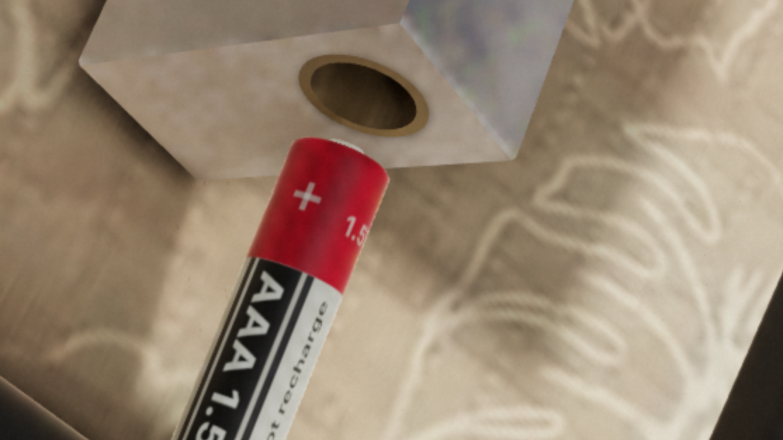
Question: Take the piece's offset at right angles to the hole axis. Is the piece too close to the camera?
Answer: Yes.
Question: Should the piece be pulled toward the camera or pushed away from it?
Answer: pushed
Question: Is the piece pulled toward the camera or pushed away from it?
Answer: pulled
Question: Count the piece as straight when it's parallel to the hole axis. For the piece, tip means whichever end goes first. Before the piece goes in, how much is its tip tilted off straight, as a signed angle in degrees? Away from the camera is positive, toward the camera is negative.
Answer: -14°
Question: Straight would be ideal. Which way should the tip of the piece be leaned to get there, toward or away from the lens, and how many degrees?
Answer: Away from the lens, 14°
